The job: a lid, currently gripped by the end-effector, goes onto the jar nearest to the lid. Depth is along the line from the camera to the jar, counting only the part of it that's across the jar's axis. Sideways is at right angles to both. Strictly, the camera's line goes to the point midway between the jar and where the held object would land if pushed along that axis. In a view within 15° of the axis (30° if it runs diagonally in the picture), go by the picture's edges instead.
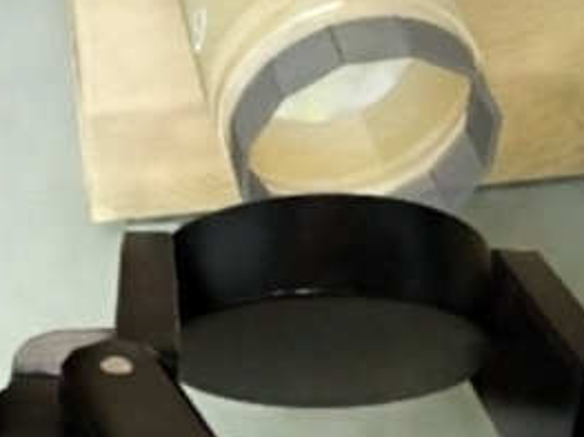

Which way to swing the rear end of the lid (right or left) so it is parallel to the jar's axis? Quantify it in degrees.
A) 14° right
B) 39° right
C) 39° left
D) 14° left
A
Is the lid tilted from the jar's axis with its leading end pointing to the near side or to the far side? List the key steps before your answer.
If it were straight, the lid would be seen about 49° from end-on
It's seen about 66° from end-on
Its rear end leans 66 - 49 = 17° to the far side, so its leading end points to the near side
Answer: Near side
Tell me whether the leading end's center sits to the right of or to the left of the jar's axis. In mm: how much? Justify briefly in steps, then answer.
Leading end at (318, 268), jar at (370, 158)
Gap along the axis ≈ 20.8 mm
Pushed straight on, it lands at (289, 174)
Its miss has a component of 81.3 px left
Scale that way ≈ 6.33 px/mm
Offset = 81.3 / 6.33 = 12.8 mm
Answer: Left, 12.8 mm
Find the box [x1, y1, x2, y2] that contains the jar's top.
[239, 51, 500, 250]
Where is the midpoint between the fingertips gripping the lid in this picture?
(317, 295)
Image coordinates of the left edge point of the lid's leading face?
(159, 282)
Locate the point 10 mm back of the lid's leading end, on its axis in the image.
(320, 332)
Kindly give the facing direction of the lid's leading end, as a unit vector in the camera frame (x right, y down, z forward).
[0.04, -0.89, 0.46]
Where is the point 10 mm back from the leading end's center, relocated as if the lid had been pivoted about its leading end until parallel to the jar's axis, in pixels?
(333, 319)
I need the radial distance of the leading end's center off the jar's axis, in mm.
13.1 mm
